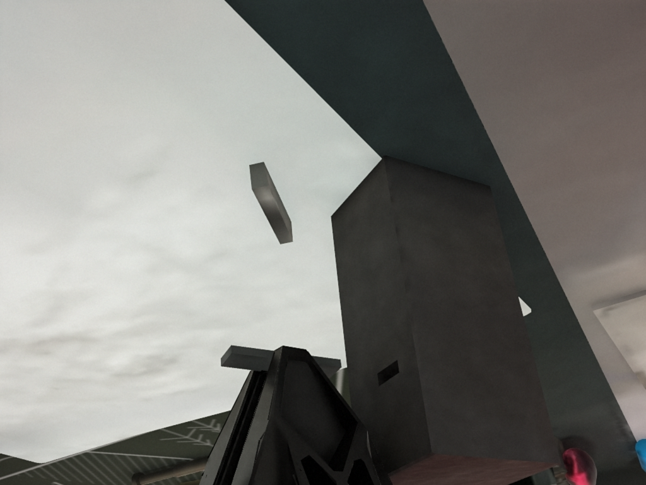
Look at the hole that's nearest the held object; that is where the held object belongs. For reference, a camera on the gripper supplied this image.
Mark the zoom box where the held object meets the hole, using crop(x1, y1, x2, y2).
crop(150, 195, 440, 485)
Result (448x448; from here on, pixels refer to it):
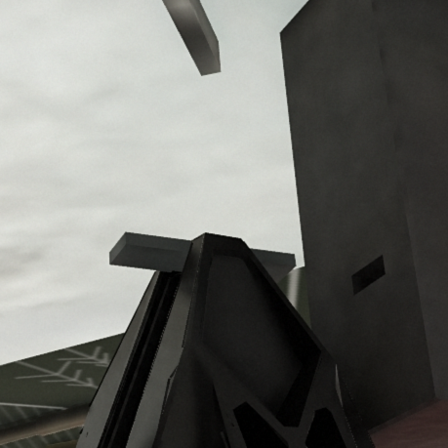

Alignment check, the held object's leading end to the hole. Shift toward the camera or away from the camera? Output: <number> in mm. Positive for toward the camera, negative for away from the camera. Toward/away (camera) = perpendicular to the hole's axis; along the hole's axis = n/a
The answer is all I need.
10

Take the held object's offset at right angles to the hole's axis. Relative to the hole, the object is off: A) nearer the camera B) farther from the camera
B

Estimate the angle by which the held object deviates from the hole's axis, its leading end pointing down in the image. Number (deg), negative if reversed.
-1

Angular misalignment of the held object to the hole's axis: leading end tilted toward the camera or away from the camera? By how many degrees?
away, 1°

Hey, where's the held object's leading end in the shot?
(285, 269)

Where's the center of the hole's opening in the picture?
(368, 275)

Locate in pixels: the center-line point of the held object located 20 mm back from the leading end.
(142, 252)

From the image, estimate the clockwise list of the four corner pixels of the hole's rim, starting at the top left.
(351, 275), (382, 254), (385, 274), (353, 295)

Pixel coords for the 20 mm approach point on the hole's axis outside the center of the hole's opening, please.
(222, 255)

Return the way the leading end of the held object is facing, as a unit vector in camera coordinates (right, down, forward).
[0.87, 0.18, 0.46]

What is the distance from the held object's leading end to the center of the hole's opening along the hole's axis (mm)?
6 mm

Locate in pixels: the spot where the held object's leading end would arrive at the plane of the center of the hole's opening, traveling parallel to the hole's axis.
(323, 274)

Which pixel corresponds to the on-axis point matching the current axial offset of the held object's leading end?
(328, 269)

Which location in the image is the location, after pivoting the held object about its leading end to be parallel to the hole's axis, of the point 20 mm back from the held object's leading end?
(141, 250)
